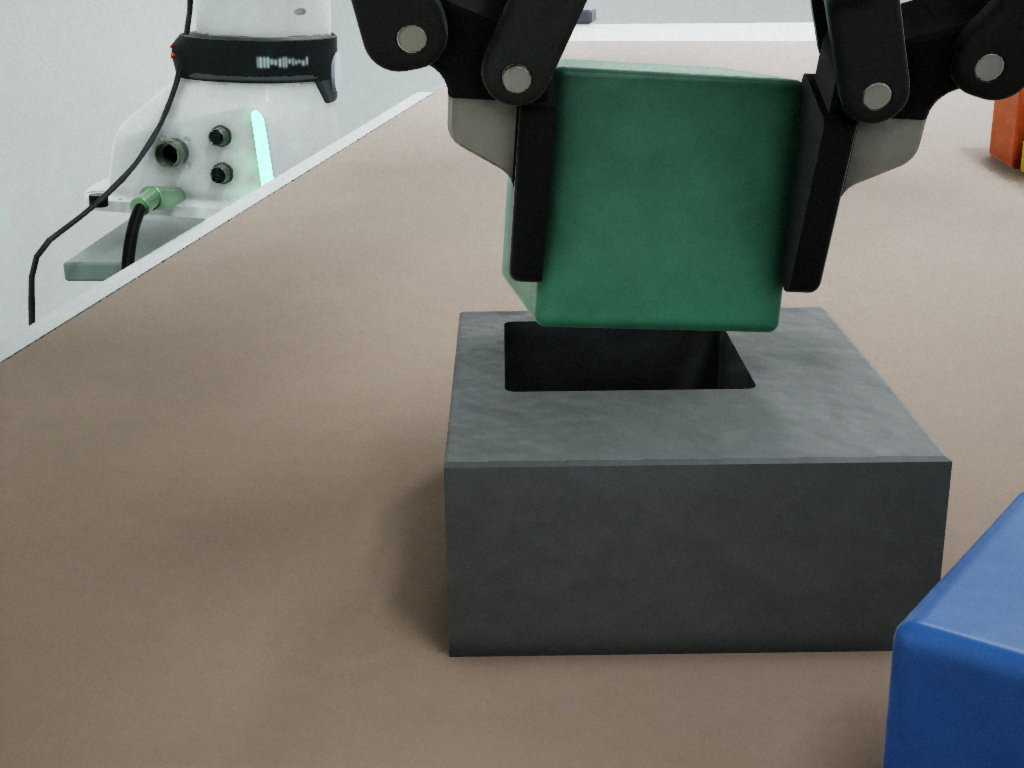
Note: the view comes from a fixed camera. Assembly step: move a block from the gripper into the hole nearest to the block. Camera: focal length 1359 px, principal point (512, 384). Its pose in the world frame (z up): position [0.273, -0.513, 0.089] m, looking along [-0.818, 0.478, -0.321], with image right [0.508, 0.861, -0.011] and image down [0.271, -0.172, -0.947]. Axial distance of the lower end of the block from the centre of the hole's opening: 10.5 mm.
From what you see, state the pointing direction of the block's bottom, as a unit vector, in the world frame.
[0.02, -0.09, -1.00]
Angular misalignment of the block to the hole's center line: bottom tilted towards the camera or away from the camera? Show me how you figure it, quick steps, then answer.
If it were straight, the block would be seen about 75° from end-on
It's seen about 78° from end-on
Its top leans 78 - 75 = 3° away from the camera, so its bottom points towards the camera
Final answer: Towards
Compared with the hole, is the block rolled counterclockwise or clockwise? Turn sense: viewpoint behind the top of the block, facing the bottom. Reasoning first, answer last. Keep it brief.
Across its bottom, its midline runs from (517, 301) to (741, 307)
Matched to the hole, that would run from (515, 298) to (745, 311)
So it's rolled about 8° counterclockwise
Final answer: Counterclockwise
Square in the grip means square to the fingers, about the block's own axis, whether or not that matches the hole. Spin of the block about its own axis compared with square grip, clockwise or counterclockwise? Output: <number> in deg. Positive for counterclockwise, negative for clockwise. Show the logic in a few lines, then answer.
Across its bottom, its midline runs from (517, 301) to (741, 307)
Square in the fingers, that would run from (515, 298) to (745, 311)
So it's rolled about 7° counterclockwise
Final answer: +7
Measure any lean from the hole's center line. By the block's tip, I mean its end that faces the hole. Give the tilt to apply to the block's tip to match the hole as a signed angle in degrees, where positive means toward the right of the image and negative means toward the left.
+4°
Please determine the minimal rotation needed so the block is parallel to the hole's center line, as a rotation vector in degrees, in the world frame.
[5, 1, 0]
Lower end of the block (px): (630, 304)
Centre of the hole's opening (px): (620, 352)
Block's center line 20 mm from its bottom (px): (638, 212)
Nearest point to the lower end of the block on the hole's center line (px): (621, 305)
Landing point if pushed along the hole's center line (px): (629, 351)
